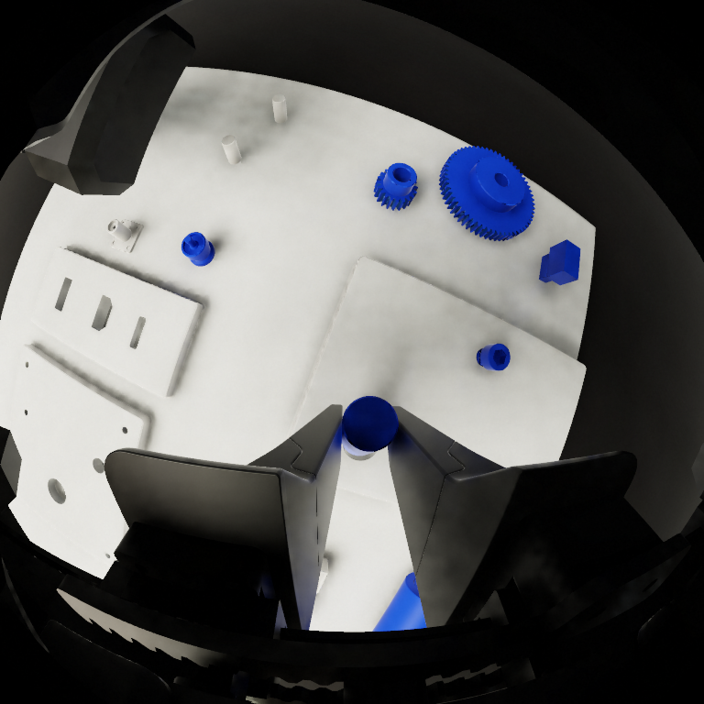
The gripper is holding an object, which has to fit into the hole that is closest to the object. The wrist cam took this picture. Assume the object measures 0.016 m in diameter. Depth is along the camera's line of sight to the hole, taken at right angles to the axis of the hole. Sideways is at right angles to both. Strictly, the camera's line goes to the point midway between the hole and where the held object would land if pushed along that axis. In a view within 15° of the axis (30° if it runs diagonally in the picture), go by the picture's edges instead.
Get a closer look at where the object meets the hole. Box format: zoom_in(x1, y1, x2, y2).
zoom_in(250, 340, 450, 540)
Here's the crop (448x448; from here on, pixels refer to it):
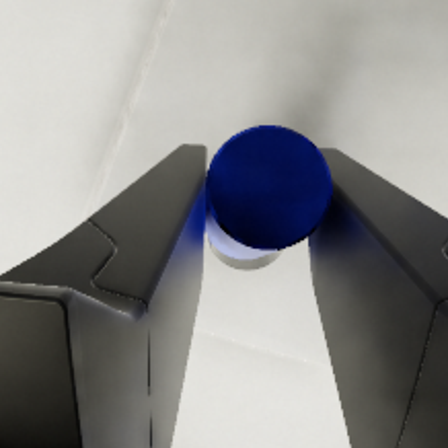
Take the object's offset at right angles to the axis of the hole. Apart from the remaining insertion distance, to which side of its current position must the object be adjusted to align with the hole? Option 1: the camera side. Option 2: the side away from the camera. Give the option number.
2
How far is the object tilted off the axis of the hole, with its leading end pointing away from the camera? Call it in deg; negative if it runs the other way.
+18
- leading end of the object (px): [245, 218]
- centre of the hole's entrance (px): [249, 230]
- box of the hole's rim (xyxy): [208, 190, 290, 270]
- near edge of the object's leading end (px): [223, 183]
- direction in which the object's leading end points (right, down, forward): [-0.04, 0.34, 0.94]
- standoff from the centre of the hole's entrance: 7 mm
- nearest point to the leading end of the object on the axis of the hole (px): [254, 239]
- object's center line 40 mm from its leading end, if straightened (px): [284, 283]
